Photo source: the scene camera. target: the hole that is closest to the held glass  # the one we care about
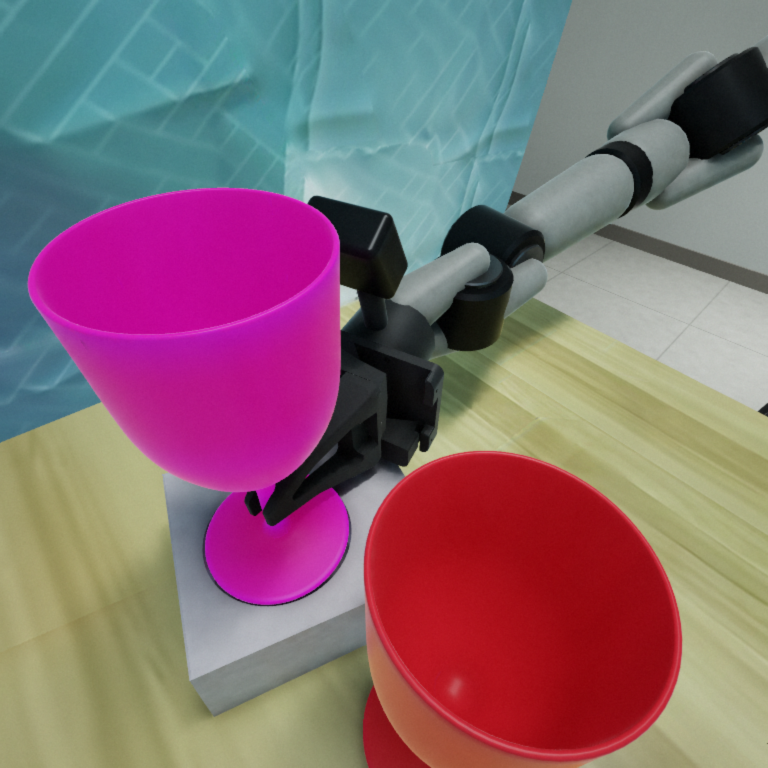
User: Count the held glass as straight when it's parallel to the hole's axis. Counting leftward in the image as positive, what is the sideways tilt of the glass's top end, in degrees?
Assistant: 3°
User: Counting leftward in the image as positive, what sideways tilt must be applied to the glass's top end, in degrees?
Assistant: -3°
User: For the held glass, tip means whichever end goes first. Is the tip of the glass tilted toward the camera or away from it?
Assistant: away
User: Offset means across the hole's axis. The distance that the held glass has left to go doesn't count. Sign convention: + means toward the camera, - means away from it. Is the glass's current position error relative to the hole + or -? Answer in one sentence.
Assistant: The error is +.
